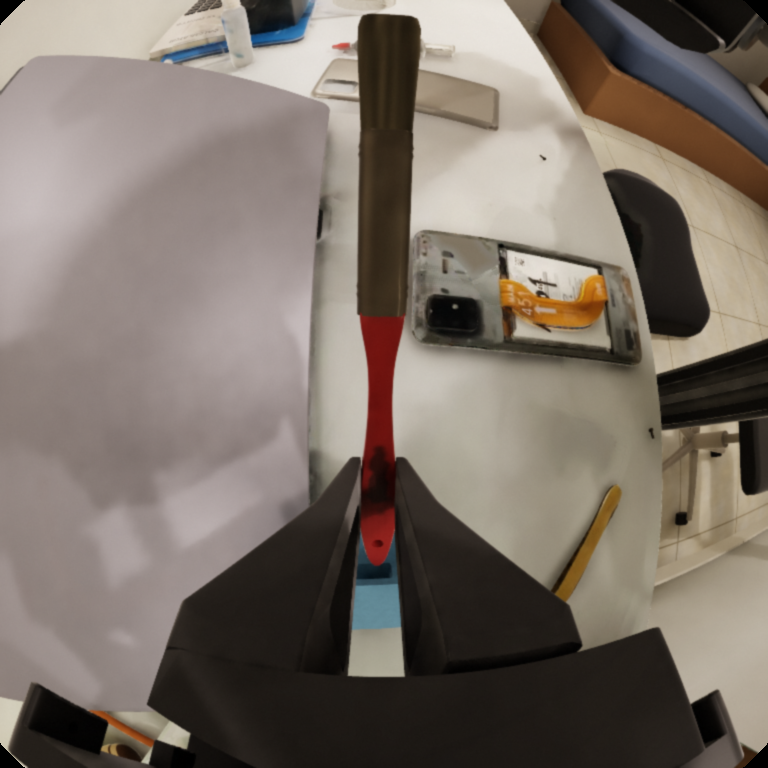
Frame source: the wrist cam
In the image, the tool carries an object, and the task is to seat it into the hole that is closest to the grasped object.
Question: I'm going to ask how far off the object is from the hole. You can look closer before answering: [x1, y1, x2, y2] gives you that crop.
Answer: [300, 470, 440, 610]
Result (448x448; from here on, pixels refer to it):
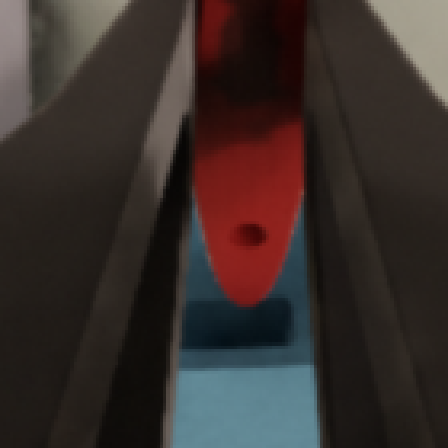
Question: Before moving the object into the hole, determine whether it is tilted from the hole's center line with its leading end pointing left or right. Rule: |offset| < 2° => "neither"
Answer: neither
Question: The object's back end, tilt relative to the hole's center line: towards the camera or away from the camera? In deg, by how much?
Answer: 1° towards
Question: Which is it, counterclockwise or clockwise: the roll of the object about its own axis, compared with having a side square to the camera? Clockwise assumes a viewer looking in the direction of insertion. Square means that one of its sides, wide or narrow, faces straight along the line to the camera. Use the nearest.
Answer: counterclockwise
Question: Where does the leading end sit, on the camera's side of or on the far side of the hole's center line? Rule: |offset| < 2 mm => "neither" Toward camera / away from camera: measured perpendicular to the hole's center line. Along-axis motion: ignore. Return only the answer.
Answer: far side
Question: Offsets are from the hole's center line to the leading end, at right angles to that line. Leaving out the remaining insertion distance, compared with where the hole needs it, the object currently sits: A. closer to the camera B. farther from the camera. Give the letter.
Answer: B
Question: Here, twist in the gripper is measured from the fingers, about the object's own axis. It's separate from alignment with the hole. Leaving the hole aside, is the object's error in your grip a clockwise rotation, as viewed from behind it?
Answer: No
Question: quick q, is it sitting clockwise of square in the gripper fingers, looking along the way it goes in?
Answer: no
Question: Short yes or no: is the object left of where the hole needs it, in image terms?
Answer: No
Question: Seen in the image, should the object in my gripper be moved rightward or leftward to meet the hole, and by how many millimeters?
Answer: Leftward, 2 mm
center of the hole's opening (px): [230, 323]
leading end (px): [245, 293]
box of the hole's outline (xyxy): [165, 296, 297, 350]
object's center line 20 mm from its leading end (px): [247, 188]
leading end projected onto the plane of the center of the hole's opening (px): [245, 304]
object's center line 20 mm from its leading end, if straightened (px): [251, 185]
